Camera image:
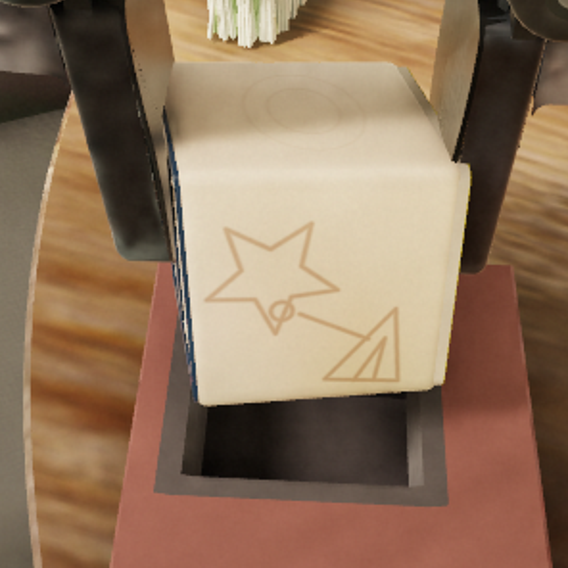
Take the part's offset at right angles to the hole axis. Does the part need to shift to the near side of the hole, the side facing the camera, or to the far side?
near
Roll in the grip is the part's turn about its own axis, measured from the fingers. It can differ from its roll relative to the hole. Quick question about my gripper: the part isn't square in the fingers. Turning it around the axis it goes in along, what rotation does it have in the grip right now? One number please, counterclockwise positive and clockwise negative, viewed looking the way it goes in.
11°
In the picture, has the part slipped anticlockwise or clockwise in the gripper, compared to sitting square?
anticlockwise
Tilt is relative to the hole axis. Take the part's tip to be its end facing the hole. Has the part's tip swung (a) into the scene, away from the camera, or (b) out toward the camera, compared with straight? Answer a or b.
b
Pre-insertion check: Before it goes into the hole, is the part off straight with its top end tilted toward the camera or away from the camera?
Its top end is tilted 11° away from the camera.
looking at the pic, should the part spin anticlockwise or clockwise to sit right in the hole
clockwise
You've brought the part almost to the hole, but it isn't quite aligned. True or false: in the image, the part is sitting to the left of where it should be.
True
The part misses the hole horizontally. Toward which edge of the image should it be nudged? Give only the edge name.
right
